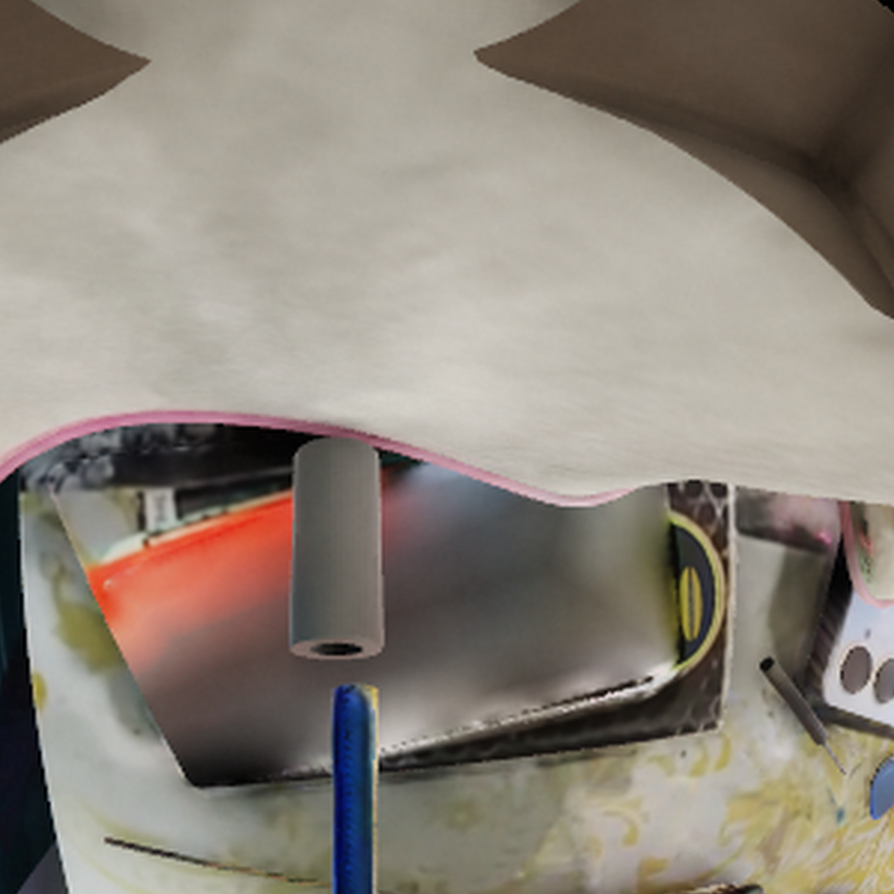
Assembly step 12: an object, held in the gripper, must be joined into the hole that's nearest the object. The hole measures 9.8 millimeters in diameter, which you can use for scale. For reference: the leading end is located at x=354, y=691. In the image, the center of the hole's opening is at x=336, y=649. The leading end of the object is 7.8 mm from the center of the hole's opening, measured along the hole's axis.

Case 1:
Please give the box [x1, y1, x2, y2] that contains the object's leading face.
[332, 683, 376, 699]
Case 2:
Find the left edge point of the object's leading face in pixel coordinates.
x=332, y=691
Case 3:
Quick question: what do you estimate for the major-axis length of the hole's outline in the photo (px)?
54 px
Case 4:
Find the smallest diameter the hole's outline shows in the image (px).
12 px
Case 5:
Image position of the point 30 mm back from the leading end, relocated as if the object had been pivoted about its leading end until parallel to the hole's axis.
x=355, y=859
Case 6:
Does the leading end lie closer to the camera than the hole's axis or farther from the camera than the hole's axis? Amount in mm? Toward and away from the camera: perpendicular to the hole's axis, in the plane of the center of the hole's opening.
Hard to tell from this view: somewhere between 3.0 mm closer and 7.0 mm farther. A closer look or another angle would help.
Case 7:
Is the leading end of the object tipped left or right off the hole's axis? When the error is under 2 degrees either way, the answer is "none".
none
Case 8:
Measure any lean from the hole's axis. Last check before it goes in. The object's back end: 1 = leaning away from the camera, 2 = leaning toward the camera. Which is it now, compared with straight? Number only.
2
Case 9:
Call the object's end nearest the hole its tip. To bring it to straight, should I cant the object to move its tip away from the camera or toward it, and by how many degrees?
Tip toward the camera, 11°
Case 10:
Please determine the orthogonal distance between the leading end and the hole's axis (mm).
3.3 mm
